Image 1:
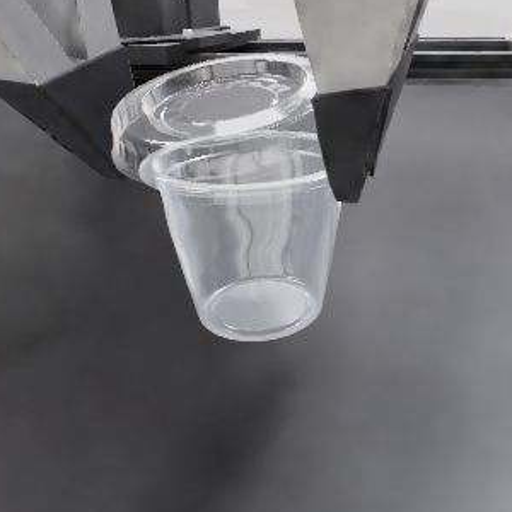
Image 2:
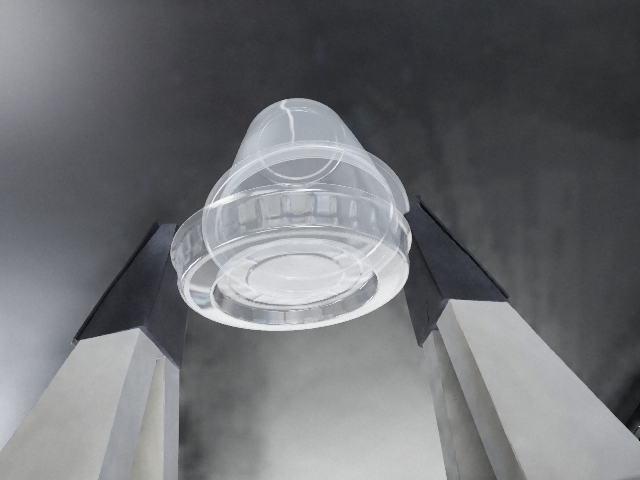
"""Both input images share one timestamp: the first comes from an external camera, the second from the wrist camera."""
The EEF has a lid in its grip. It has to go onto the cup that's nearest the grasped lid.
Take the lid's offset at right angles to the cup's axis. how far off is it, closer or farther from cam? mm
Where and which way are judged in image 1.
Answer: farther, 1.4 mm
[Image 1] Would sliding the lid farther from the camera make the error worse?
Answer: Yes
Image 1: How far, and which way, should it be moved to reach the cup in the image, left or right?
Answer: 3.2 mm right
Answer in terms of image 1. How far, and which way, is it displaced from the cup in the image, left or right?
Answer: 3.2 mm left
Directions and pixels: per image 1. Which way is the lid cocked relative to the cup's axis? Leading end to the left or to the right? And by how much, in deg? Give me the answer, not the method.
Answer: Right, 7 degrees
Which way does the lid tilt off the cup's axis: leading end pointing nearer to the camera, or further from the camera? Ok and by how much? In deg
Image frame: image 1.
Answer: Further, 12 degrees
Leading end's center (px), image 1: (233, 124)
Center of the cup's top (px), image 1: (251, 153)
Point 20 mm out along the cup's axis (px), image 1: (244, 52)
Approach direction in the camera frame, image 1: [0.02, 0.95, 0.31]
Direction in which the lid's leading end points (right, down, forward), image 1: [0.11, 0.85, 0.52]
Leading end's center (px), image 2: (293, 257)
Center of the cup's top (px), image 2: (308, 234)
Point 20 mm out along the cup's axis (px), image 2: (318, 311)
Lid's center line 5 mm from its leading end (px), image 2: (295, 280)
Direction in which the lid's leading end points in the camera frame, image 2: [-0.10, -0.84, 0.53]
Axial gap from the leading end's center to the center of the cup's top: 5.9 mm
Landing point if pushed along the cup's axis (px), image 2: (292, 237)
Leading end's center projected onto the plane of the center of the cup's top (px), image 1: (235, 153)
